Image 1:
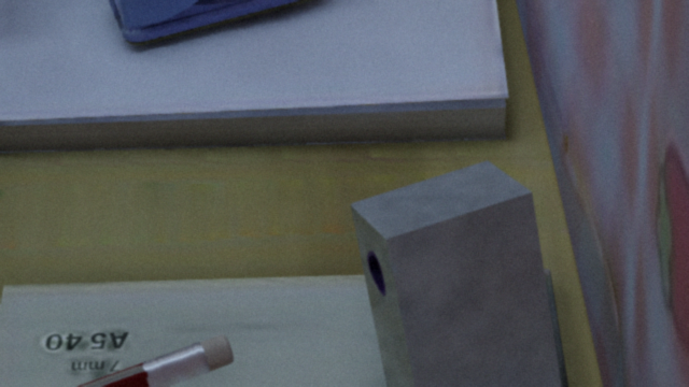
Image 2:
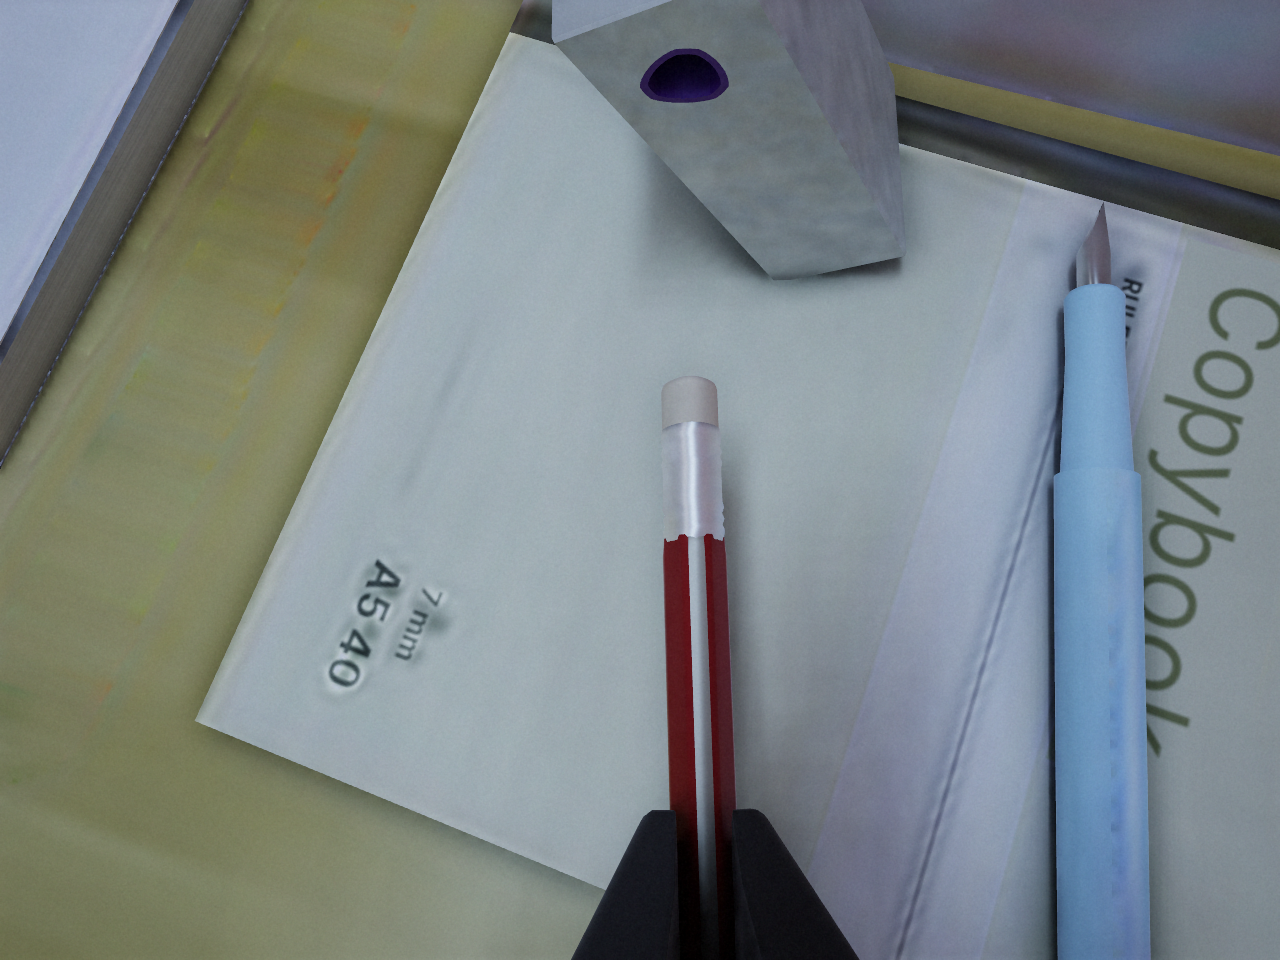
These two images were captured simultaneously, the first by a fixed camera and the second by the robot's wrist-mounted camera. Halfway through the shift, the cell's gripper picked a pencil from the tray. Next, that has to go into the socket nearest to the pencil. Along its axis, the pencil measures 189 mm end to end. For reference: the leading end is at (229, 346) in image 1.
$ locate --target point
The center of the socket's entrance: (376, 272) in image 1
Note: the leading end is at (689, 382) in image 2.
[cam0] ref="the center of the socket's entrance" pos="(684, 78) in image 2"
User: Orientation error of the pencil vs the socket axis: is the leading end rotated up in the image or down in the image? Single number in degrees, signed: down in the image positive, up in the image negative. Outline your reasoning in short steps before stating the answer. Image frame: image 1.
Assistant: Leading end at (229, 346)
20 mm back along its center line: (141, 378)
If it were straight, that would be at (141, 376)
The difference has a component of 2.6 px down in the image
At about 4.68 px/mm, that's 2.6 / 4.68 = 0.6 mm
Its rear end leans asin(0.6 / 20) = 2° that way, so its leading end points up in the image
Answer: -2
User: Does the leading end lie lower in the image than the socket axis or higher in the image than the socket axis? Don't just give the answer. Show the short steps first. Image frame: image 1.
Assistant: Leading end at (229, 346), socket at (376, 272)
Gap along the axis ≈ 34.7 mm
Pushed straight in, it lands at (376, 297)
Its miss has a component of 24.7 px down in the image
Scale that way ≈ 4.54 px/mm
Offset = 24.7 / 4.54 = 5.4 mm
Answer: lower
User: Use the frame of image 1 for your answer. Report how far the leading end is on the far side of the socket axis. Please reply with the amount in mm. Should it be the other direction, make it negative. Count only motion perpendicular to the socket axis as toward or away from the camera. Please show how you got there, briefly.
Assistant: Image 1: leading end at (229, 346), socket at (376, 272)
Image 2: leading end at (689, 382), socket at (684, 78)
Let g be the gap along the axis, d the offset away from image 1's camera, and s the offset downward in image 1
s ≈ 5.4 mm
In image 1 it looks 35.4 mm out along the axis: 0.97 g + 0.24 d = 35.4
In image 2 it looks -0.1 mm across the axis (right is positive): -0.62 d + 0.78 s = -0.1
Solving: g = 34.8 mm, d = 7.0 mm
Answer: 7.0
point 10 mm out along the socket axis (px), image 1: (333, 286)
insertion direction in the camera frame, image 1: [0.93, -0.29, 0.24]
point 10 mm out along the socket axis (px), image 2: (686, 154)
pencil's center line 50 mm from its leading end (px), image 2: (704, 821)
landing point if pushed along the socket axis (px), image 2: (684, 122)
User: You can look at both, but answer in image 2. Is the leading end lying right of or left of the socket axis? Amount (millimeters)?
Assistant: left, 0.1 mm
